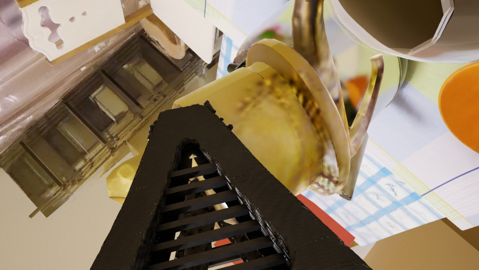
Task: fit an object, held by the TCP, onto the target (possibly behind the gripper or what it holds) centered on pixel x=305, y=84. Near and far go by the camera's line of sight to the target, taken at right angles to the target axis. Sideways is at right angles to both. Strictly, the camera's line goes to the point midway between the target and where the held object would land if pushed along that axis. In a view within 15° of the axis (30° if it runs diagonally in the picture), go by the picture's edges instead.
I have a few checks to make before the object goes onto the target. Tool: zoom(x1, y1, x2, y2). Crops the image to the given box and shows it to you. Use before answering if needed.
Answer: zoom(190, 0, 410, 220)
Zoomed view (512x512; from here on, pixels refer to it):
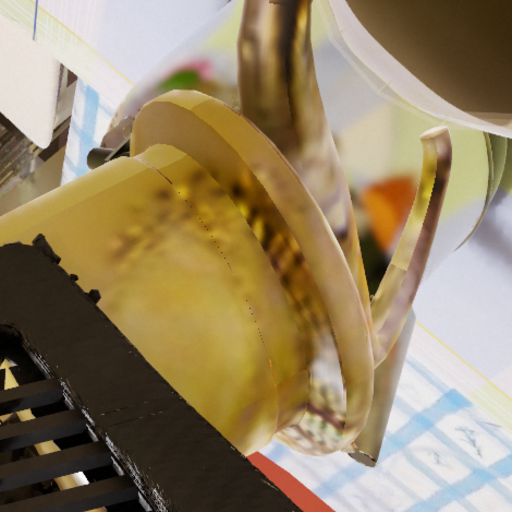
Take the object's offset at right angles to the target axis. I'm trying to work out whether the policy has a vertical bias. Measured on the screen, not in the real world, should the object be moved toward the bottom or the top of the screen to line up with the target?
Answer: Top
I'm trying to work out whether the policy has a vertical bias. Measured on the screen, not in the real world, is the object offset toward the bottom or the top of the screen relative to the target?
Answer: Bottom
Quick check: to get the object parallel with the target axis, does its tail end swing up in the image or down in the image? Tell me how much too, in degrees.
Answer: down, 17 degrees
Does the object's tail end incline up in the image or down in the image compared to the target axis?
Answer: up
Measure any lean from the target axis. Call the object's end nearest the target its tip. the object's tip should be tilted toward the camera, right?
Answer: no
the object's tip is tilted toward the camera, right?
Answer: yes
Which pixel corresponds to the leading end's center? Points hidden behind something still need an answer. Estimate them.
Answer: (255, 268)
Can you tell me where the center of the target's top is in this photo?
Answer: (270, 196)
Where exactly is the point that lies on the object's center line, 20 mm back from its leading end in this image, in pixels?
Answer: (151, 321)
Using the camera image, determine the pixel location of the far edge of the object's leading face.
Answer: (211, 313)
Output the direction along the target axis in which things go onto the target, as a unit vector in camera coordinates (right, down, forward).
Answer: [0.68, -0.65, 0.35]
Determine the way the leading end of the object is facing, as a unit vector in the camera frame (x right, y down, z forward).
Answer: [0.87, -0.44, 0.22]
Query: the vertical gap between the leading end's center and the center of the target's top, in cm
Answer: 1.12 cm
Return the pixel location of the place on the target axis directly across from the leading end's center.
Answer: (228, 237)
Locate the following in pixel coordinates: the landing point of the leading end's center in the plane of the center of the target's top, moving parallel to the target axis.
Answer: (296, 226)
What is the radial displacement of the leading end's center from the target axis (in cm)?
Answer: 0.68 cm
